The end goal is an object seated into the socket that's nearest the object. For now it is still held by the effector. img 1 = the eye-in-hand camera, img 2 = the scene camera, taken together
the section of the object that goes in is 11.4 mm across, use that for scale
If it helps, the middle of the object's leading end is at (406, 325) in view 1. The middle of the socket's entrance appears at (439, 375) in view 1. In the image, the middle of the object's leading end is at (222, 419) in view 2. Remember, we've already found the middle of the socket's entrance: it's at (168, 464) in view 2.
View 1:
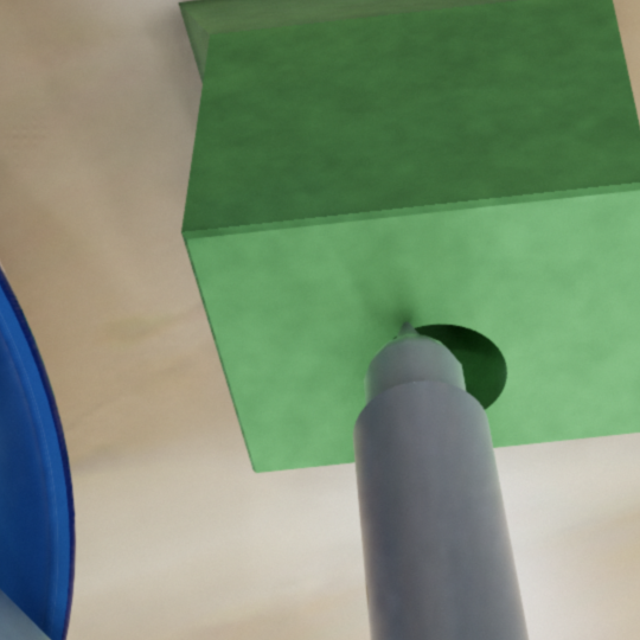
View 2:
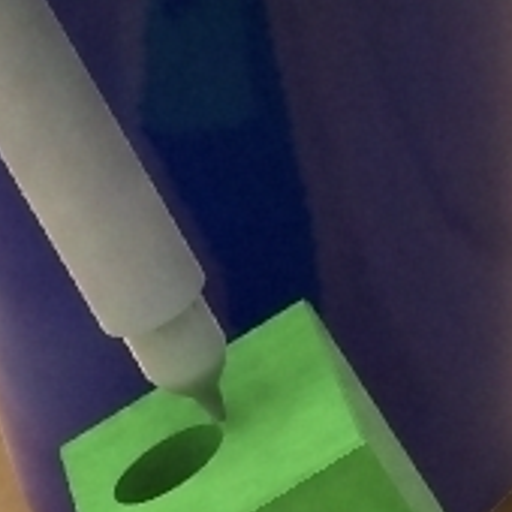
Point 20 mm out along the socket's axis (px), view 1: (446, 535)
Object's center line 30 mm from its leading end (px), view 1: (438, 561)
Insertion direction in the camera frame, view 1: [-0.06, -0.71, 0.70]
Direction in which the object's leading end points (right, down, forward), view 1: [-0.13, -0.66, 0.74]
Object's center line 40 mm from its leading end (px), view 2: (37, 98)
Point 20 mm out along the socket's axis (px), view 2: (64, 306)
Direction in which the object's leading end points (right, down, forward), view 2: [0.43, 0.80, 0.41]
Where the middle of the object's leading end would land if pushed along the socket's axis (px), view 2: (223, 420)
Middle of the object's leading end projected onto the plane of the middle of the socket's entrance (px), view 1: (406, 324)
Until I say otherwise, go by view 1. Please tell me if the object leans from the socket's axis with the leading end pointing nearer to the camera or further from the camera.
Further
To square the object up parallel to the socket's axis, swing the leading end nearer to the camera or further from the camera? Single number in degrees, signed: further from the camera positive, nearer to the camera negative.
-4
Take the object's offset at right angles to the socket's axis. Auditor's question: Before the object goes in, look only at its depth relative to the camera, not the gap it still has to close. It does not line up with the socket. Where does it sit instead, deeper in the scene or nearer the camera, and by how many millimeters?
Nearer the camera, 6.5 mm
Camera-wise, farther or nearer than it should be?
Nearer
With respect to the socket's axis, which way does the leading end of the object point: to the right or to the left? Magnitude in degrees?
Left, 4°
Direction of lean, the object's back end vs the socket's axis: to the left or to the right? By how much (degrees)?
Right, 4°
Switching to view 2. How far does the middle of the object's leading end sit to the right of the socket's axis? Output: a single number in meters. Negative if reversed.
0.0069
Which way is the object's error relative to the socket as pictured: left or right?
Right
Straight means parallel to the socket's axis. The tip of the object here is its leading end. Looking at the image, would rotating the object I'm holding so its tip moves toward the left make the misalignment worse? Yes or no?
Yes
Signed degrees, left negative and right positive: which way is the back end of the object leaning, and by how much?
+3°
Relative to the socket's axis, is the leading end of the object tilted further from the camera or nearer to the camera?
Further
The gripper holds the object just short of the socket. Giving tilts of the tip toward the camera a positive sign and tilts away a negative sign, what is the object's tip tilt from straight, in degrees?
-5°
